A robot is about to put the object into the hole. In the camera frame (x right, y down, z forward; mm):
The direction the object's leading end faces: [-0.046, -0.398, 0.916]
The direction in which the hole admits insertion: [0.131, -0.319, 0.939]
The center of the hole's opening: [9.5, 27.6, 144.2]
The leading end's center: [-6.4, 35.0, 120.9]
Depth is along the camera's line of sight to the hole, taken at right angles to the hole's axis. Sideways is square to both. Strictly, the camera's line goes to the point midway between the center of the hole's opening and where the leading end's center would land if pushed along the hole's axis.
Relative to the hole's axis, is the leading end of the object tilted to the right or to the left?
left

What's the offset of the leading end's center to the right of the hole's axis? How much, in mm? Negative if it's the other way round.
-12.4

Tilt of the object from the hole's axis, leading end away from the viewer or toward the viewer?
toward
